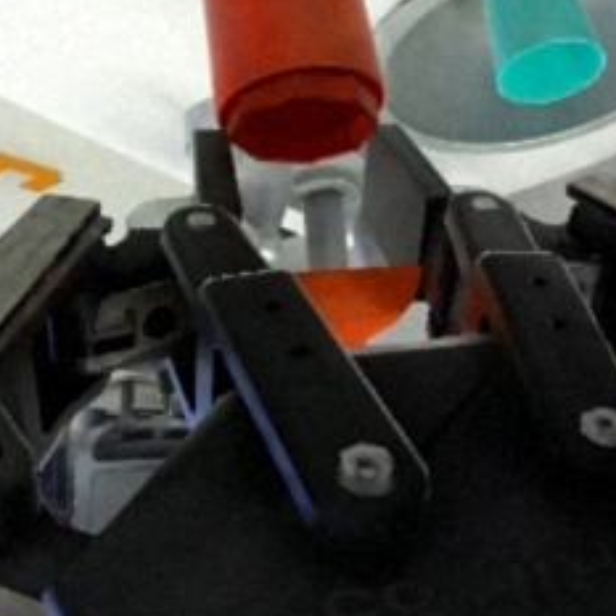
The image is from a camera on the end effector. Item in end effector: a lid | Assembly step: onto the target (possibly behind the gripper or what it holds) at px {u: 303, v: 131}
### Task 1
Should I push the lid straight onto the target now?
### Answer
Not yet. Tilt the lid's back end 2° right and 15° closer to the camera, pivoting on its leading end. Then push it straight on.

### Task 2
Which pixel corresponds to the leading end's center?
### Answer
[323, 271]

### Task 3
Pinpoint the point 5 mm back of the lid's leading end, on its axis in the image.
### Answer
[323, 299]

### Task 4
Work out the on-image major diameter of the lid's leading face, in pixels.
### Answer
197

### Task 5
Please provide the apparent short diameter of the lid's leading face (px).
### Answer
10

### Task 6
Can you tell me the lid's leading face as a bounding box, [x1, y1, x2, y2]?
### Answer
[224, 264, 421, 277]

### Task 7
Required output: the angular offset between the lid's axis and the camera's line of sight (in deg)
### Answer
87

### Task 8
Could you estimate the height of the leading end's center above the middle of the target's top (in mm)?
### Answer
28

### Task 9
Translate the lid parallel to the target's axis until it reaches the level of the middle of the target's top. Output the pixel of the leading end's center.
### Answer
[312, 132]
